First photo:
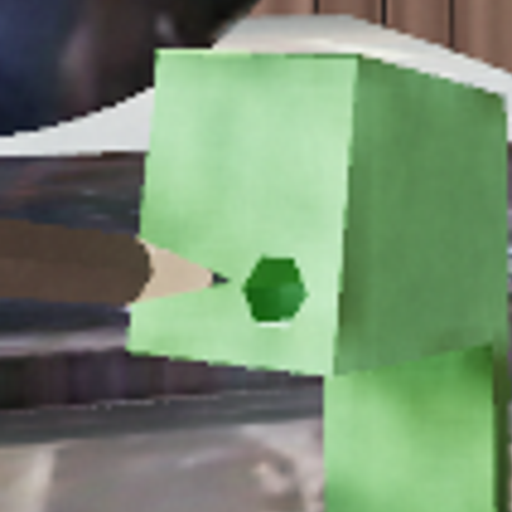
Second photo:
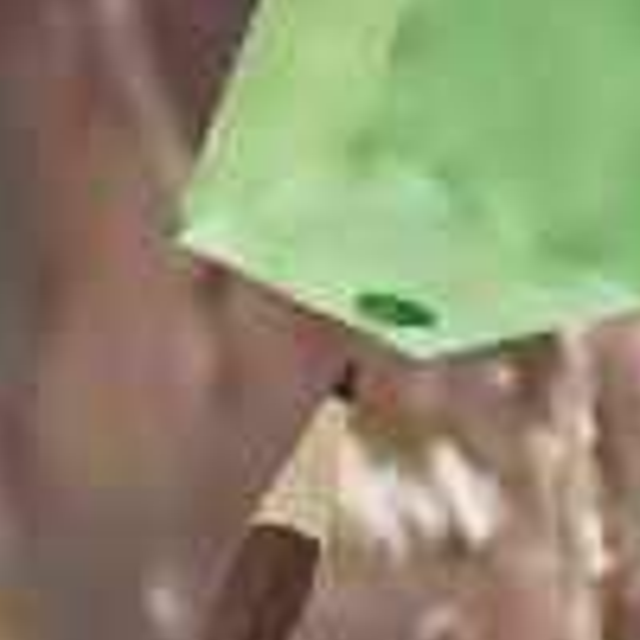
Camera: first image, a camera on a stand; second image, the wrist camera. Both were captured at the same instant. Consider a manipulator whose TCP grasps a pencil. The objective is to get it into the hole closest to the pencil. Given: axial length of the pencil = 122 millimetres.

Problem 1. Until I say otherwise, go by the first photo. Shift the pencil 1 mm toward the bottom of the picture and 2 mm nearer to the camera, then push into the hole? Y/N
No. Tilt the pencil's rear end 5 degrees toward the bottom of the picture and 4 degrees nearer to the camera, pivoting on its leading end. Then make that move, and guide it straight in.
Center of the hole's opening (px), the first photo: [274, 291]
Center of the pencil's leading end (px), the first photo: [227, 280]
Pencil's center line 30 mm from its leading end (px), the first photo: [22, 259]
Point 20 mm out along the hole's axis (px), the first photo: [170, 299]
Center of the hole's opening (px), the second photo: [393, 310]
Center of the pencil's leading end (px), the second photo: [355, 361]
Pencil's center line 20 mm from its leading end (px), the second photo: [271, 581]
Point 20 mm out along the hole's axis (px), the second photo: [320, 530]
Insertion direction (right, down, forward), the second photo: [0.31, -0.93, 0.20]
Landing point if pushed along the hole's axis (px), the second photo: [376, 296]
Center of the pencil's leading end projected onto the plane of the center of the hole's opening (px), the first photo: [256, 279]
